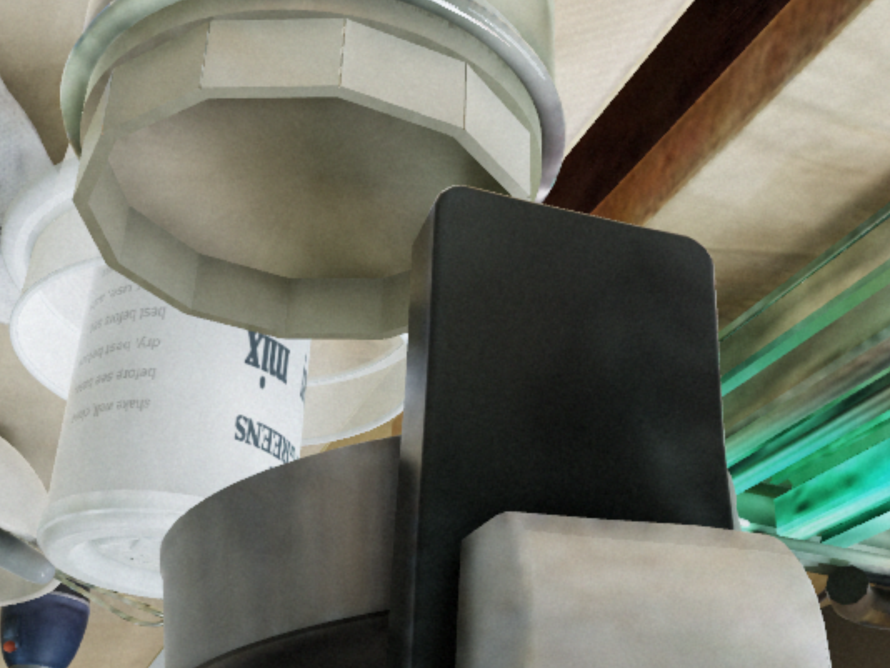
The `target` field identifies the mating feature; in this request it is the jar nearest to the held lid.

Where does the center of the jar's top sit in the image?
(306,233)

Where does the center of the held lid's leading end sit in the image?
(447,536)

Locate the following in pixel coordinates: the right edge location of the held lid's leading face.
(721,511)

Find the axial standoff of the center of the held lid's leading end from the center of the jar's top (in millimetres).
28.6 mm

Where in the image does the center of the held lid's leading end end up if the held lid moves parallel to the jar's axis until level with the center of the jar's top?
(455,262)

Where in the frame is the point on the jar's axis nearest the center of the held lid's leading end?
(280,512)

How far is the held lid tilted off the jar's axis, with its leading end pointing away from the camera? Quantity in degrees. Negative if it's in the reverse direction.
-1

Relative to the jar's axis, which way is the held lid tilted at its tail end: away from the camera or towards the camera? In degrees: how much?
Away, 1°

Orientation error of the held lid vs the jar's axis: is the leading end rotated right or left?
Left

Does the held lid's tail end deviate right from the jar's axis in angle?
Yes

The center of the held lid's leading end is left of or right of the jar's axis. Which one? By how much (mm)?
Right, 14.6 mm

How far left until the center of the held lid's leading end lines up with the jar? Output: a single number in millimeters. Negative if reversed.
14.6

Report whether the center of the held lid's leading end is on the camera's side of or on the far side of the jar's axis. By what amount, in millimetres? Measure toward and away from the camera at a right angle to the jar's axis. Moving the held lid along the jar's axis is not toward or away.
Far side, 3.6 mm

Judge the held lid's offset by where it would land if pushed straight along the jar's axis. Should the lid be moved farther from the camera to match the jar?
No
